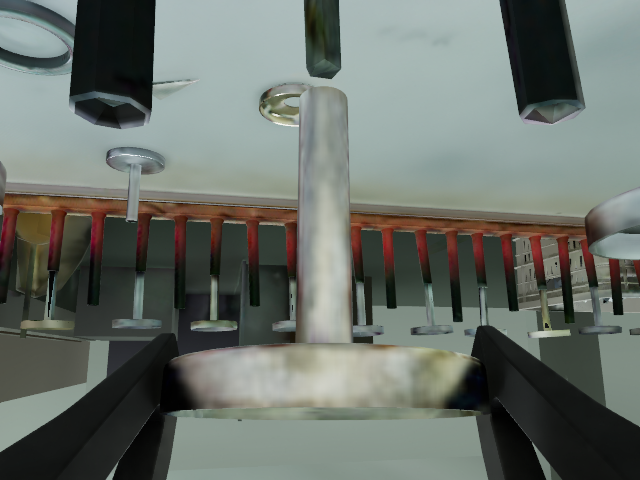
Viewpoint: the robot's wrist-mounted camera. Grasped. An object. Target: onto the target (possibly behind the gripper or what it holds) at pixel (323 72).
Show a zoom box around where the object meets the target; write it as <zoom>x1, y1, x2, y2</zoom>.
<zoom>220, 10, 410, 200</zoom>
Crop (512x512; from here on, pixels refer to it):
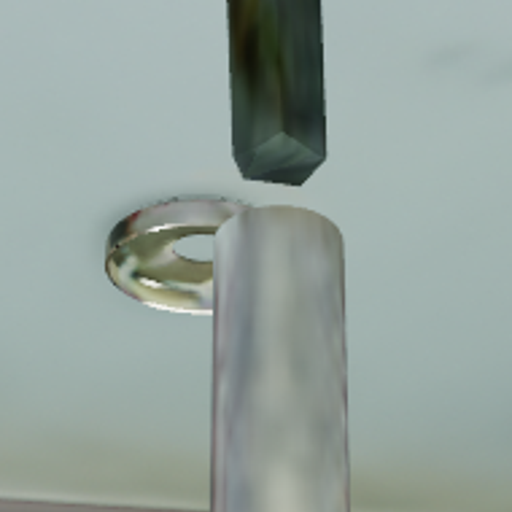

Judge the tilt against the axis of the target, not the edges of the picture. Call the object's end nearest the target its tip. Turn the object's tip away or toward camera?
toward

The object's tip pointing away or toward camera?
away

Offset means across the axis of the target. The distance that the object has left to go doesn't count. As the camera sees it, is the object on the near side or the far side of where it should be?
the far side

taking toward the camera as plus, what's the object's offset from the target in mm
-2.1 mm
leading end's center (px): (278, 246)
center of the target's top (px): (279, 167)
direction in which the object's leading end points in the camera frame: [0.00, -0.94, 0.35]
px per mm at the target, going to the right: 10.6
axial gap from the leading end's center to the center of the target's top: 0.0070 m
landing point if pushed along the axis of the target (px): (278, 179)
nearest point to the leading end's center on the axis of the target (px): (279, 235)
